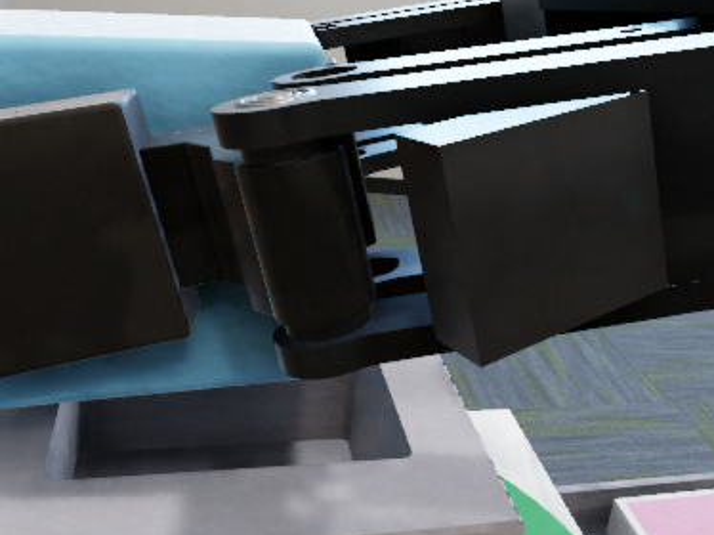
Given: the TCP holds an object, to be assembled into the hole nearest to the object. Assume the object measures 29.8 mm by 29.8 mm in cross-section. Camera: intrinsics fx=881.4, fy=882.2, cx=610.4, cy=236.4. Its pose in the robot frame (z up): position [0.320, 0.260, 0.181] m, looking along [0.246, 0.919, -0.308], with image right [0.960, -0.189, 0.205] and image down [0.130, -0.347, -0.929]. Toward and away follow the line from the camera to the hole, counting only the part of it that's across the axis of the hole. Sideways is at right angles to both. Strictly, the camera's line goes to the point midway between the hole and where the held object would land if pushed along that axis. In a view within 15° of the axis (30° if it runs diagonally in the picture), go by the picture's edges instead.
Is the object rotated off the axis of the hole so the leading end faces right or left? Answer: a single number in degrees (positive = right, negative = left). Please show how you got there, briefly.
Leading end at [171, 330]
20 mm back along its center line: [152, 132]
If it were straight, that would be at [182, 137]
The difference has a component of 30.7 px left
At about 12.04 px/mm, that's 30.7 / 12.04 = 2.5 mm
Its top leans asin(2.5 / 20) = 7° that way, so its leading end points right
Final answer: 7
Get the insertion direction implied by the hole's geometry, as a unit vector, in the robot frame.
[0.00, 0.00, -1.00]
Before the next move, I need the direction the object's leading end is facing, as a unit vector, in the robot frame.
[0.14, -0.06, -0.99]
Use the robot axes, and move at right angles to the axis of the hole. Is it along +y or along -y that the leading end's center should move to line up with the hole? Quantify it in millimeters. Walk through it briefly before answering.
Move right ≈ 6.4 mm, along [0.98, 0.18, 0.00]
Move farther from the camera ≈ -0.2 mm, along [-0.18, 0.98, 0.00]
y: 6.4 × 0.18 + -0.2 × 0.98 = 1.0 mm
Final answer: +y, 1.0 mm
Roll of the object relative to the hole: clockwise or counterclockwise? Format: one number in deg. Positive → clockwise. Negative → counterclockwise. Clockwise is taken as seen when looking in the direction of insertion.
4
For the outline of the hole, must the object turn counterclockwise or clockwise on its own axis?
counterclockwise
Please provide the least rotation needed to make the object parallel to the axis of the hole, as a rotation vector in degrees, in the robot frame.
[3, 8, 0]
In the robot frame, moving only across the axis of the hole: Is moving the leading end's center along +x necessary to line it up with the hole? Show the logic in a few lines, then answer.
Move right ≈ 6.4 mm, along [0.98, 0.18, 0.00]
Move farther from the camera ≈ -0.2 mm, along [-0.18, 0.98, 0.00]
x: 6.4 × 0.98 + -0.2 × -0.18 = 6.3 mm
Final answer: yes
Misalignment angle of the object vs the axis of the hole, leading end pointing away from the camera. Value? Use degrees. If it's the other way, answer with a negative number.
-5
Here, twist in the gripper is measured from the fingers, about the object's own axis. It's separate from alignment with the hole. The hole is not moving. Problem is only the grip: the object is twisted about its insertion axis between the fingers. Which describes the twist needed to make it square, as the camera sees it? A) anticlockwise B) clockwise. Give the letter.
B
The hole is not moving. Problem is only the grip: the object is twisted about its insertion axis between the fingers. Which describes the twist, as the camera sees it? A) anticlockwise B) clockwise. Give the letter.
A
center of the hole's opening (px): [236, 381]
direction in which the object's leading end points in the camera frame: [-0.06, 0.96, 0.29]
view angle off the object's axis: 68°
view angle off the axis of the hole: 60°
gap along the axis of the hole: 5.7 mm
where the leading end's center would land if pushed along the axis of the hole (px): [168, 381]
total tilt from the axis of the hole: 9°
